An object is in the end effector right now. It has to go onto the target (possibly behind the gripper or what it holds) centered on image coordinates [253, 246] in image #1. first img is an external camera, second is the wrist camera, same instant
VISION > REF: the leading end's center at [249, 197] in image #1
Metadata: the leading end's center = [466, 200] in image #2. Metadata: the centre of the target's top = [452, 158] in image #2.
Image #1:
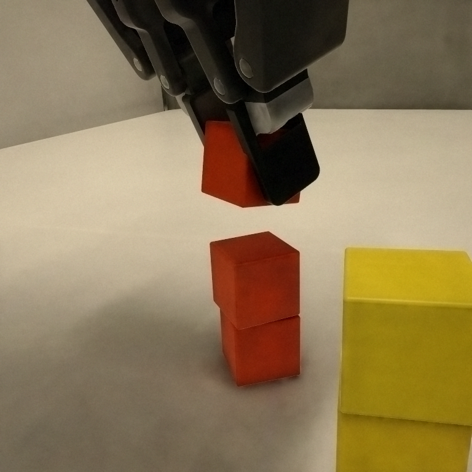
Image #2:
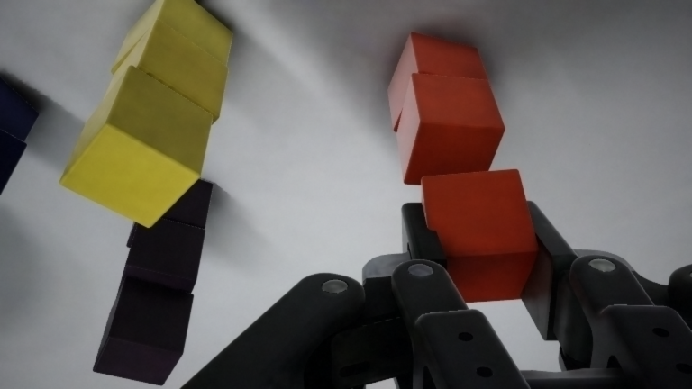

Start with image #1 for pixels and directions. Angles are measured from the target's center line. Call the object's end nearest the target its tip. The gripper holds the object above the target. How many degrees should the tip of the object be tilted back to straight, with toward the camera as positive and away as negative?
-4°
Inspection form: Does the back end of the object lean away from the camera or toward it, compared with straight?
The back end leans 4° away from the camera.
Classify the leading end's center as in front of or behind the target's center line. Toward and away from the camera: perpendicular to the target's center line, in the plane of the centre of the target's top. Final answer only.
behind
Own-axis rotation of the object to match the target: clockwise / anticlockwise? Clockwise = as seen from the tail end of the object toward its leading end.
clockwise
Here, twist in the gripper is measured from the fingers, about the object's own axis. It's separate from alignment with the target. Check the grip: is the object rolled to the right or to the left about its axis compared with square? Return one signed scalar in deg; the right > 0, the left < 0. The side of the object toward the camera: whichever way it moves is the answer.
+5
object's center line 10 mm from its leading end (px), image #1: [252, 170]
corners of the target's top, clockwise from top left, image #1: [208, 241], [269, 230], [301, 251], [234, 265]
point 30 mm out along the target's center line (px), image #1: [250, 165]
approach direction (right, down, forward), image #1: [0.05, 0.94, 0.34]
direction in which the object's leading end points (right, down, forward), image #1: [-0.08, 0.96, 0.28]
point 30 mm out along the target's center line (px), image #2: [470, 231]
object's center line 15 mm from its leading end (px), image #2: [474, 245]
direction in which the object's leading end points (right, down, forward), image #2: [-0.03, -0.80, 0.61]
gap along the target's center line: 18.2 mm
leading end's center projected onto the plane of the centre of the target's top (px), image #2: [456, 157]
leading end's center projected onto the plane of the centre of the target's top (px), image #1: [251, 245]
